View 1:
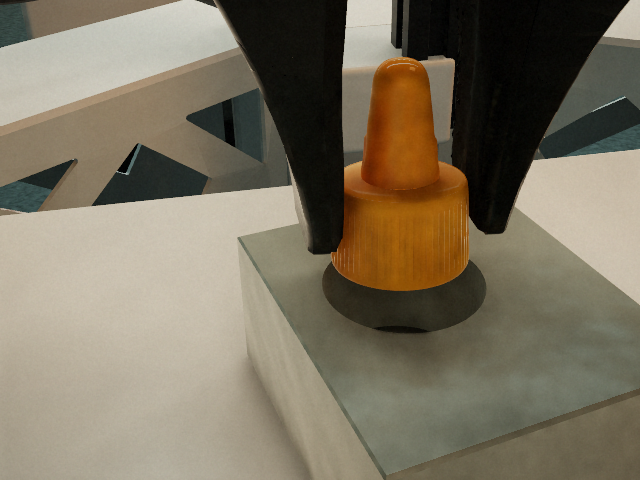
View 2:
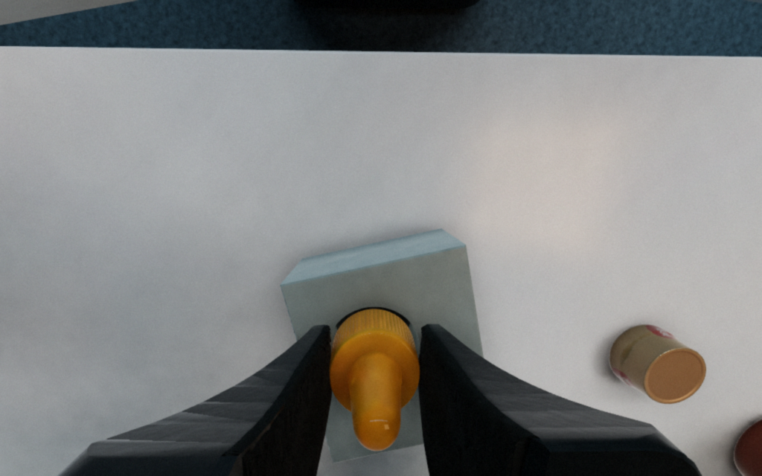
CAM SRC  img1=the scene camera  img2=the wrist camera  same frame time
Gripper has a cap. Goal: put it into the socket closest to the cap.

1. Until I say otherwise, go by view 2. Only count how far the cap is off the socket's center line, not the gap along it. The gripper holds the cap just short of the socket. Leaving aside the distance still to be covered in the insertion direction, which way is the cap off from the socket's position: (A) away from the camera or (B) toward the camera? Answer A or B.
B
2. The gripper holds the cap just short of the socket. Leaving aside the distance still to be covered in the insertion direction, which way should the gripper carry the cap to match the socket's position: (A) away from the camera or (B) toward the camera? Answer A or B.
A
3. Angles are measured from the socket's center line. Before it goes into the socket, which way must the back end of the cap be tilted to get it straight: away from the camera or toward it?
The back end must be tilted 7° away from the camera.
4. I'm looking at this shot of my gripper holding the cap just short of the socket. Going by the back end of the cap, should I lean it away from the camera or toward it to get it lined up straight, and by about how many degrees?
Away from the camera, 7°
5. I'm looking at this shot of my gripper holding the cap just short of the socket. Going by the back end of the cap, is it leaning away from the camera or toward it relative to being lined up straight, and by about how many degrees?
Toward the camera, 7°
